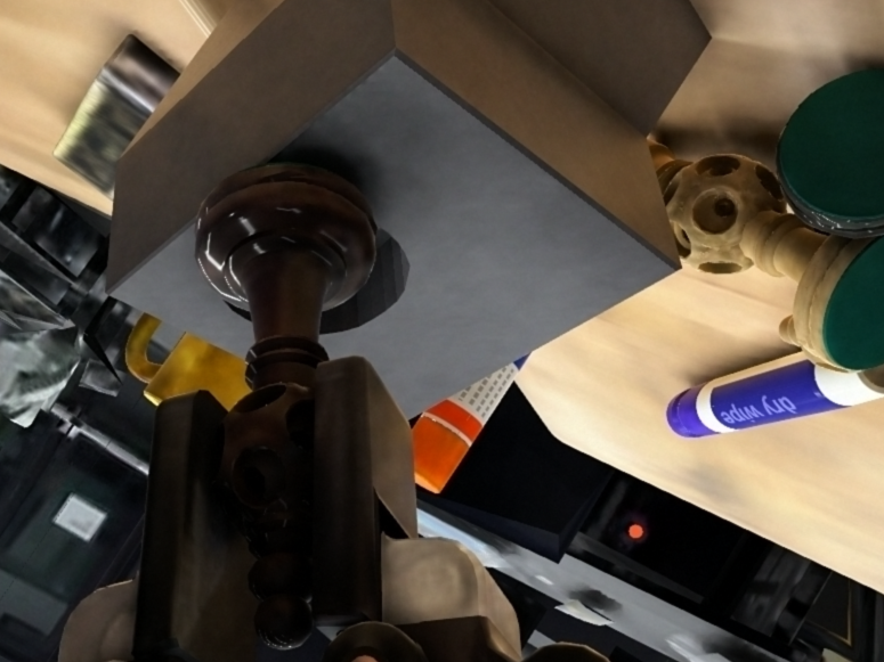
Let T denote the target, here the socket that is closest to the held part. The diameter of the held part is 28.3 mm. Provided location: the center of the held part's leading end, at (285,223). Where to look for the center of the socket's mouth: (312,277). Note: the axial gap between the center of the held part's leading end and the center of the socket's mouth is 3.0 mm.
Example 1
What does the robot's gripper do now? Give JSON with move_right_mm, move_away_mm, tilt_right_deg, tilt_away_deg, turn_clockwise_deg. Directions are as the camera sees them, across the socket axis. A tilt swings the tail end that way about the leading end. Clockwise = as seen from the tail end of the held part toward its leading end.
{"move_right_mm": 4.1, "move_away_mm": 17.1, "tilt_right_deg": 1, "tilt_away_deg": 1, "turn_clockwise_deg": 0}
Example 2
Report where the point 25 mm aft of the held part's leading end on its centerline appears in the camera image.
(286,352)
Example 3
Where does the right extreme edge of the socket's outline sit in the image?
(410,274)
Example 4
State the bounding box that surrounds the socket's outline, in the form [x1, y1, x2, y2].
[216, 210, 408, 335]
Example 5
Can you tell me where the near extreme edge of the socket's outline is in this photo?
(311,210)
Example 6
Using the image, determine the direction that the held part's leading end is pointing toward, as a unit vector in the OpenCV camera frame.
[-0.02, -0.83, 0.55]
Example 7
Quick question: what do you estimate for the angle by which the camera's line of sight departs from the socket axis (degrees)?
51
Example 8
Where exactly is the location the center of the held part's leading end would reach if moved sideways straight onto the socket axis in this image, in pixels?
(312,291)
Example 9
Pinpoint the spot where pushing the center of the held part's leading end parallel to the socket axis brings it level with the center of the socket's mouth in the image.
(285,209)
